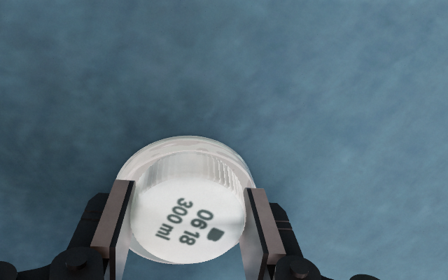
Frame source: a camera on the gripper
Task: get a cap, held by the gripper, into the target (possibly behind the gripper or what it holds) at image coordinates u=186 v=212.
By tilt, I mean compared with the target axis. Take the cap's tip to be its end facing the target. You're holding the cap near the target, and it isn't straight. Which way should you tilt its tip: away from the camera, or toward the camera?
toward

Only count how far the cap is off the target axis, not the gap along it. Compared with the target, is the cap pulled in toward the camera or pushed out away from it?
Pulled in

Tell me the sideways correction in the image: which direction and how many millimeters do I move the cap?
Left, 1.8 mm

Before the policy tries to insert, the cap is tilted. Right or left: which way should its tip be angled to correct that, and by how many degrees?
Left, 4.9 degrees

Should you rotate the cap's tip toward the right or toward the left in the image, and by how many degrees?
Toward the left, 4.9°

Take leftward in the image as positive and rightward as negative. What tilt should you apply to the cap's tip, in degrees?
4.9°
